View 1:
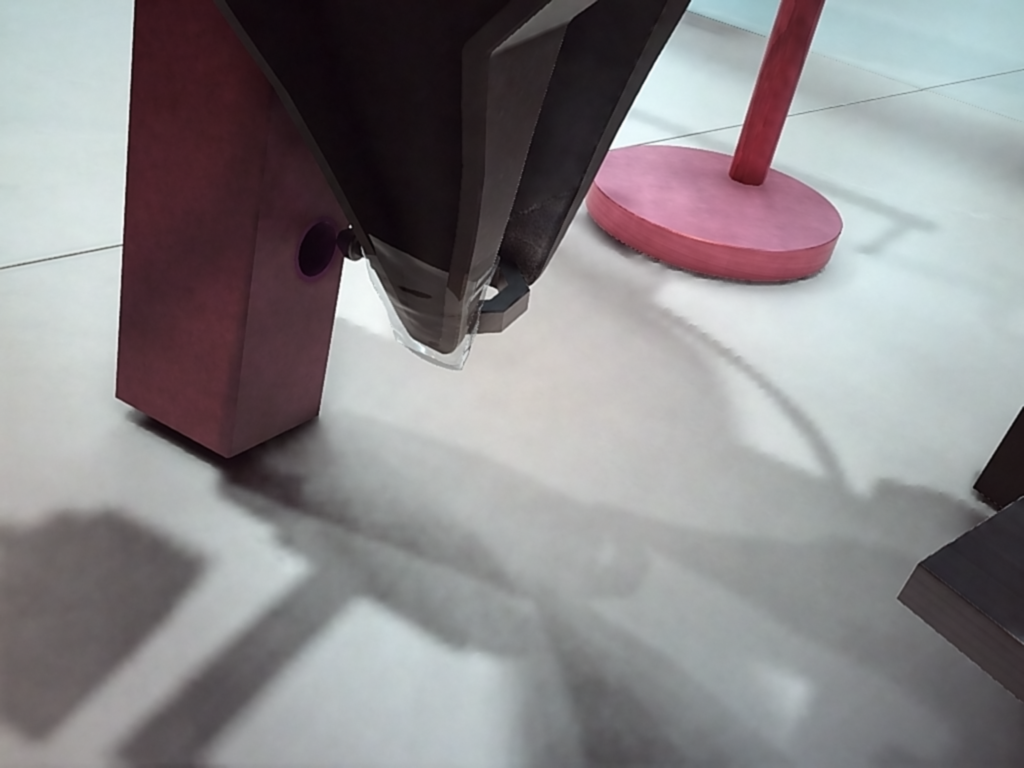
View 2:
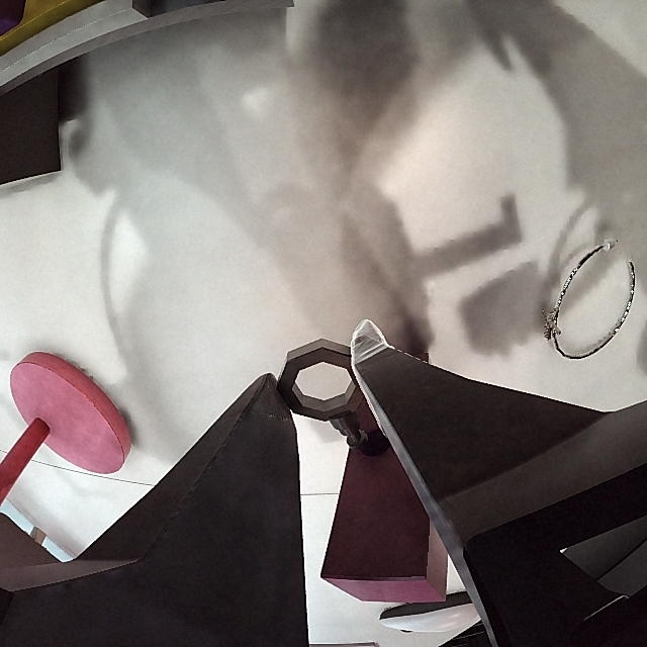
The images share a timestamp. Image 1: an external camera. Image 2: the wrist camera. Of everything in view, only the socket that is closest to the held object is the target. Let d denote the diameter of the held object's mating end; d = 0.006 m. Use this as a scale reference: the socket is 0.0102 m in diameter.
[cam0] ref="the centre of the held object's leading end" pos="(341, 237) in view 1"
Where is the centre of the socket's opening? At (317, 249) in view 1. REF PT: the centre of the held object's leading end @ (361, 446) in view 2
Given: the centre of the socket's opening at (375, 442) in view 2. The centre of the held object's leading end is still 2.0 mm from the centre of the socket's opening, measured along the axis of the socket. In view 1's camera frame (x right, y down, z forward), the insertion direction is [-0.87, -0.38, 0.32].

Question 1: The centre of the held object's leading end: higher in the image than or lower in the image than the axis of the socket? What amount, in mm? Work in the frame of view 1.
Higher, 3.5 mm
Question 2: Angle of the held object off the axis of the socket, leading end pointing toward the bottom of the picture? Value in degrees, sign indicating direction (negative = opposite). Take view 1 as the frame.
-1
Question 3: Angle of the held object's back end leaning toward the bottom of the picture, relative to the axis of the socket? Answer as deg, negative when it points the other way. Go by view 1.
1
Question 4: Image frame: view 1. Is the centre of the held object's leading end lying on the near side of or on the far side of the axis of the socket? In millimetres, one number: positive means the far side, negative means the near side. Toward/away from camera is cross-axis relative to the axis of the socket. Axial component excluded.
2.5
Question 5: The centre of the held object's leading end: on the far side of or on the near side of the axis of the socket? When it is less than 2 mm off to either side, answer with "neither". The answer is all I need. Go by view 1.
Far side
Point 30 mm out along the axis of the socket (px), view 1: (460, 308)
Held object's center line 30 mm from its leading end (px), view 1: (482, 297)
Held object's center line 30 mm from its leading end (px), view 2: (316, 370)
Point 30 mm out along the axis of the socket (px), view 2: (333, 367)
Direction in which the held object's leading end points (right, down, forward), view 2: [0.41, 0.81, 0.42]
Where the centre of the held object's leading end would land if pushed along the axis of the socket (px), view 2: (363, 450)
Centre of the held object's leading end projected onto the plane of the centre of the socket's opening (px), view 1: (332, 234)
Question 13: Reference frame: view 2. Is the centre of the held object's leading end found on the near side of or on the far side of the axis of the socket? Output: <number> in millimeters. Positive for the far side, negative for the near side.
-0.2
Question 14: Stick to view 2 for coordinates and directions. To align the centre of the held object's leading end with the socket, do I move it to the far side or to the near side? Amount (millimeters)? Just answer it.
Far side, 0.2 mm
